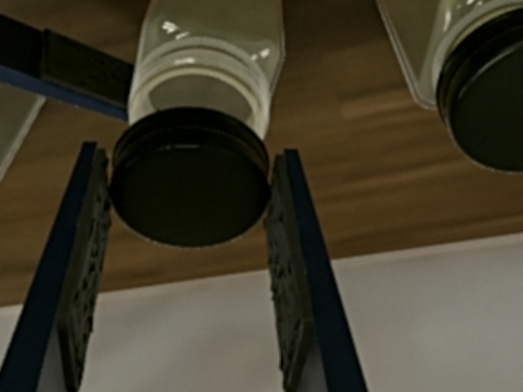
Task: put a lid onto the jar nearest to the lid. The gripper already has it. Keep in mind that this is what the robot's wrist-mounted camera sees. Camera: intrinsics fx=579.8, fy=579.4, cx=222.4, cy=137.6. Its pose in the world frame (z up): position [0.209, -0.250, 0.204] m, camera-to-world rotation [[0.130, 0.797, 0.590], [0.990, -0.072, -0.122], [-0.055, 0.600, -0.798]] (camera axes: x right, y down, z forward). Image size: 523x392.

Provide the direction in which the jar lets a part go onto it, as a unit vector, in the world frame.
[0.00, 0.00, -1.00]
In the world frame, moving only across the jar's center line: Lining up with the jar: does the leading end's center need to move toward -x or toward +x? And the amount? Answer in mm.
9 mm -x
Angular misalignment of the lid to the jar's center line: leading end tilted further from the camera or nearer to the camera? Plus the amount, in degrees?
5° nearer
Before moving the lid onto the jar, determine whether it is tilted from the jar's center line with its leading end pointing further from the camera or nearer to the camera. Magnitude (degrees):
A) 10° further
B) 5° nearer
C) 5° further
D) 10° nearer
B
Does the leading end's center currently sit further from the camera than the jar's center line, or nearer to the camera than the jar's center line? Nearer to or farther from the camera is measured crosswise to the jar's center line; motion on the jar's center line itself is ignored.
further
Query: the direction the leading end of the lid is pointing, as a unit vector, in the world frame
[-0.10, -0.05, -0.99]
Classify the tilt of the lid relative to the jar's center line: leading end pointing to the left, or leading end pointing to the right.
left
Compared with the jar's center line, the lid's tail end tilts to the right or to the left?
right
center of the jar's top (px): (196, 126)
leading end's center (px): (191, 165)
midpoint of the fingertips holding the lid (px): (189, 187)
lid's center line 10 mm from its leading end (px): (189, 193)
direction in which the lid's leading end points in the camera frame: [0.00, -0.67, 0.74]
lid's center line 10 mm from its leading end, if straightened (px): (187, 191)
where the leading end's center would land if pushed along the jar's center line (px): (193, 153)
